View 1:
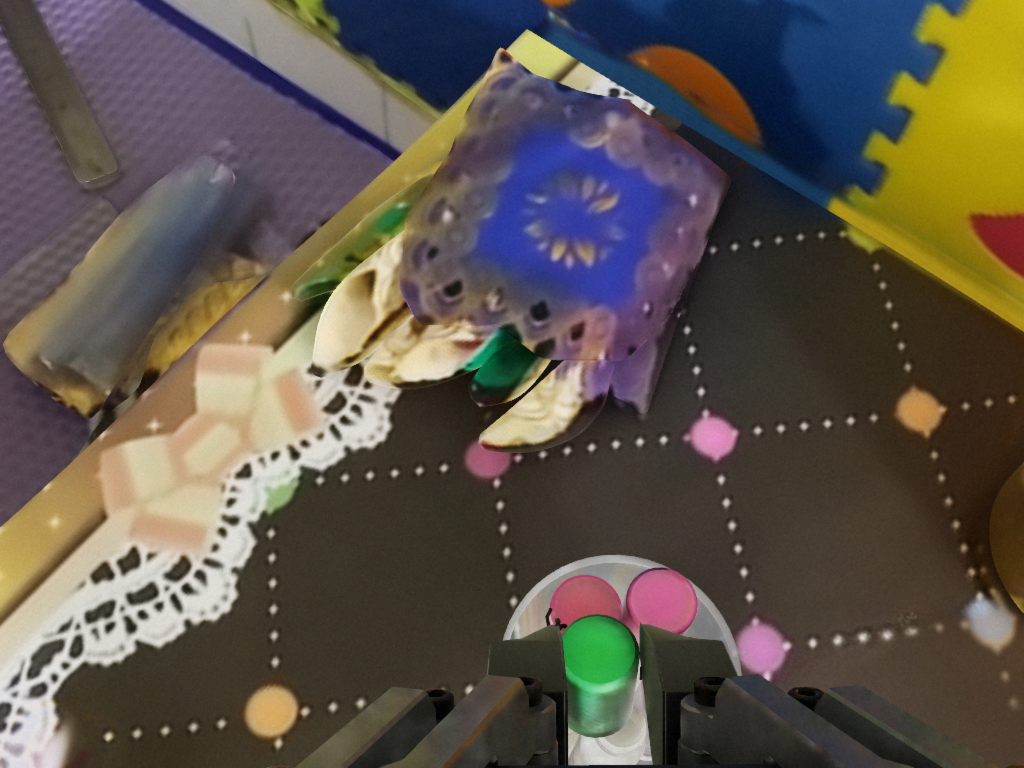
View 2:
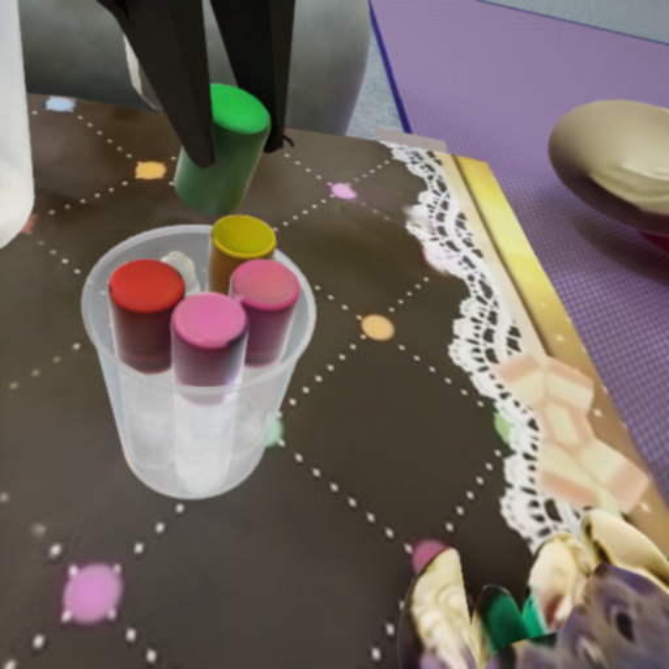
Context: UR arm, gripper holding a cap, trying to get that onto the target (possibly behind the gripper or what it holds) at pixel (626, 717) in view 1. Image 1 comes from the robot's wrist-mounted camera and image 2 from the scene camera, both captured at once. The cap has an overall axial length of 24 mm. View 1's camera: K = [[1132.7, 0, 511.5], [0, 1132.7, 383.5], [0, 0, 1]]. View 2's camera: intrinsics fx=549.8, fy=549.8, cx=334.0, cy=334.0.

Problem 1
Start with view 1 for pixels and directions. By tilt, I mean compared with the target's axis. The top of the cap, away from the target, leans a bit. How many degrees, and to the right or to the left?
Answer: 3° to the left
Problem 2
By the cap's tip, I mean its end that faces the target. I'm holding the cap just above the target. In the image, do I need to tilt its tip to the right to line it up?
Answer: No
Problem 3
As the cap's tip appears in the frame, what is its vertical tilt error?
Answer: Tip tilted down
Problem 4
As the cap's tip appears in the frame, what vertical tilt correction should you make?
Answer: Tip tilted up
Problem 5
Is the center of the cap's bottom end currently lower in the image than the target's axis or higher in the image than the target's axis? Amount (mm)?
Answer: 0 mm
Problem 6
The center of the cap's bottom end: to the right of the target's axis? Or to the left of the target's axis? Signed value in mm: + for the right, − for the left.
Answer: -9
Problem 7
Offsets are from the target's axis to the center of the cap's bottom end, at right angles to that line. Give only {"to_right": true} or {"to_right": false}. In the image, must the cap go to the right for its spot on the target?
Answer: {"to_right": true}
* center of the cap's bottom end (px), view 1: (594, 700)
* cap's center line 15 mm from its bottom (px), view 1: (596, 668)
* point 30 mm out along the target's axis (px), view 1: (644, 686)
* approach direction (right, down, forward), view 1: [-0.03, 0.46, 0.89]
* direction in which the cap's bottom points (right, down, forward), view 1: [0.03, 0.64, 0.77]
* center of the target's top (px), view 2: (176, 255)
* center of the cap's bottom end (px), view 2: (209, 189)
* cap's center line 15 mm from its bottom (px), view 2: (224, 140)
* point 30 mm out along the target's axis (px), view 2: (177, 149)
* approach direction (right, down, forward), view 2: [-0.22, 0.64, 0.74]
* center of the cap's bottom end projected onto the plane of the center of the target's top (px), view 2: (206, 243)
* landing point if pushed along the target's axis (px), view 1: (587, 716)
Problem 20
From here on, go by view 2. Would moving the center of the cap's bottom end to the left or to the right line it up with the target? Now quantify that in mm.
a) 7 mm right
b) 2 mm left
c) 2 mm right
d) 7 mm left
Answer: d
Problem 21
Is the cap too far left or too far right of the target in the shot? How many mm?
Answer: Right, 7 mm
